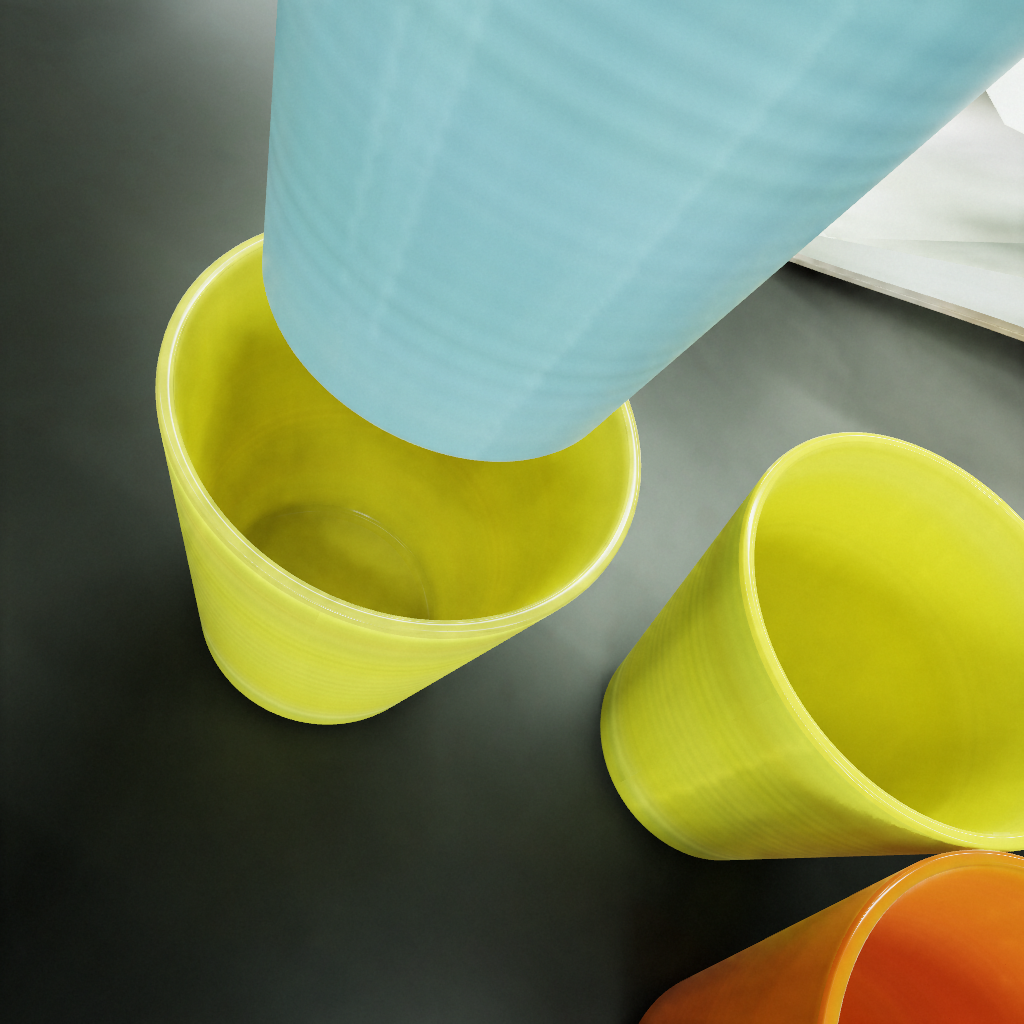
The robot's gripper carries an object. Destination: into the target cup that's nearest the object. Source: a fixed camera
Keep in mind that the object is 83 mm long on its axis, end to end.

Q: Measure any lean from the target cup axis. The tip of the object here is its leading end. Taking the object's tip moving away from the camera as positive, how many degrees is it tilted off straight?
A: -4°

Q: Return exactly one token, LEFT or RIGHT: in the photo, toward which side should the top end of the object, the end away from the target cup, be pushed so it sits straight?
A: LEFT

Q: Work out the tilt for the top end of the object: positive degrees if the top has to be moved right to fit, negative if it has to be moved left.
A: -2°

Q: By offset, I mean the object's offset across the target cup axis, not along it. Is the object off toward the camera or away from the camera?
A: away from the camera

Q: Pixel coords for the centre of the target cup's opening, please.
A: (420, 402)

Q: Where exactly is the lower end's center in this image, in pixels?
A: (449, 311)

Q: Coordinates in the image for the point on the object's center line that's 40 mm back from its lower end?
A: (570, 74)

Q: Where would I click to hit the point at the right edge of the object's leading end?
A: (610, 396)

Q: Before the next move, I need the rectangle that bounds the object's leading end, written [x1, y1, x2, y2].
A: [261, 179, 612, 466]

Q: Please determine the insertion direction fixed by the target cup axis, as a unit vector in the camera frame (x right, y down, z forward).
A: [-0.35, 0.48, 0.81]

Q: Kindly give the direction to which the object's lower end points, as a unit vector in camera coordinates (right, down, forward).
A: [-0.40, 0.52, 0.76]

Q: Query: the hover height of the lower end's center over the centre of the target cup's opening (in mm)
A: 15.1 mm

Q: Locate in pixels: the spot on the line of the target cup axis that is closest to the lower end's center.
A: (448, 342)

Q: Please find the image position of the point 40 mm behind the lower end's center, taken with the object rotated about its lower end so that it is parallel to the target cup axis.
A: (553, 80)
